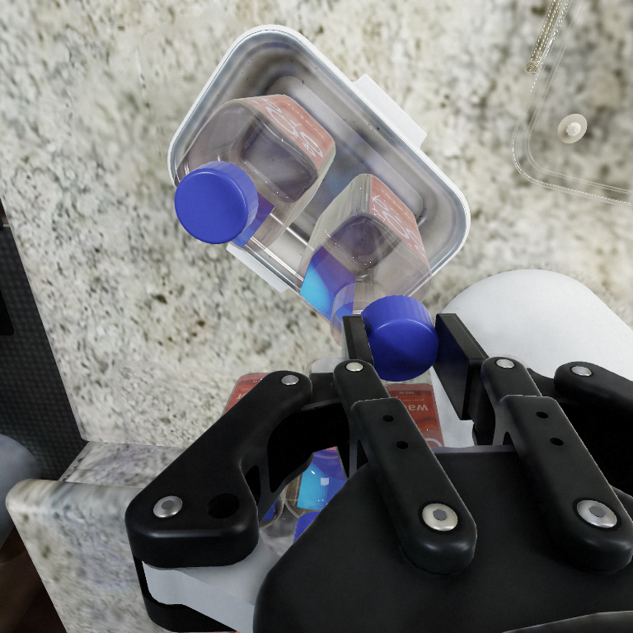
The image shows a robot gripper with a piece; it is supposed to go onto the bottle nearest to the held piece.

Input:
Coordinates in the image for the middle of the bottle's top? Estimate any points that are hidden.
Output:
(359, 327)
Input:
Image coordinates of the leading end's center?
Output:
(393, 328)
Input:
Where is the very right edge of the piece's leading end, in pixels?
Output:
(431, 325)
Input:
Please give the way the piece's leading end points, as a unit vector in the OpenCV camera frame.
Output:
[-0.01, -0.54, 0.84]
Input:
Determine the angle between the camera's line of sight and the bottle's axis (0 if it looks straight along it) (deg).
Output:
28.7
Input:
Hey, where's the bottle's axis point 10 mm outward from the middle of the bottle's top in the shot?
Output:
(358, 339)
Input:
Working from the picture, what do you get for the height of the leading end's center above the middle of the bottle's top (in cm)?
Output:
1.03
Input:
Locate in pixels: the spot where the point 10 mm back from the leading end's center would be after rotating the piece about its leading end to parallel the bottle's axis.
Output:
(394, 340)
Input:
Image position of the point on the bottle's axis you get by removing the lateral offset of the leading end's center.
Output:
(358, 339)
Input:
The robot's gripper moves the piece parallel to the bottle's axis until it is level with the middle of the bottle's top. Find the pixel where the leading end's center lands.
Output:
(392, 316)
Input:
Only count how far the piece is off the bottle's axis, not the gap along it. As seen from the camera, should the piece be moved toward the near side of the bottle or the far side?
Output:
far
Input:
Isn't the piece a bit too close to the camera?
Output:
Yes
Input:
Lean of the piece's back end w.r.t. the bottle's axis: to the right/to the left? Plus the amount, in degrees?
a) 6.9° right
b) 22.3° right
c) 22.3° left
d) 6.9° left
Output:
a
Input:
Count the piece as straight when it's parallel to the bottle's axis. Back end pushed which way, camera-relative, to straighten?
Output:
Toward the camera.
